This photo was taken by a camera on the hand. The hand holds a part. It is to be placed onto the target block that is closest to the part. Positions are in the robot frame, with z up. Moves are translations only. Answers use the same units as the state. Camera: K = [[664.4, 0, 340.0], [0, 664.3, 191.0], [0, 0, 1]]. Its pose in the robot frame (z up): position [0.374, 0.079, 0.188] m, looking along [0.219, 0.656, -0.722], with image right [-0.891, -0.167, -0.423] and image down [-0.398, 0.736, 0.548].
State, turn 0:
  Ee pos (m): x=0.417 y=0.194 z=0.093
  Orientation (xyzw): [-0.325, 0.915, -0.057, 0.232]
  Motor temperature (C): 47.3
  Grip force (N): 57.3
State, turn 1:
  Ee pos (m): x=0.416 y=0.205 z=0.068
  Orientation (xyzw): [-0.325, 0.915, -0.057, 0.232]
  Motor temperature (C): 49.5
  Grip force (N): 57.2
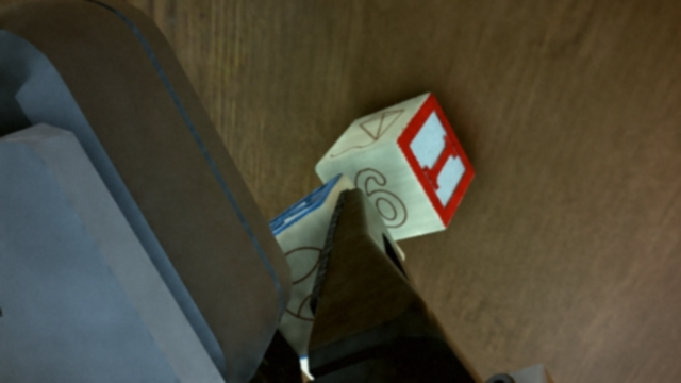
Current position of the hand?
x=0.416 y=0.205 z=0.068
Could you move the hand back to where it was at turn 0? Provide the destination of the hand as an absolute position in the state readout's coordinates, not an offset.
x=0.417 y=0.194 z=0.093
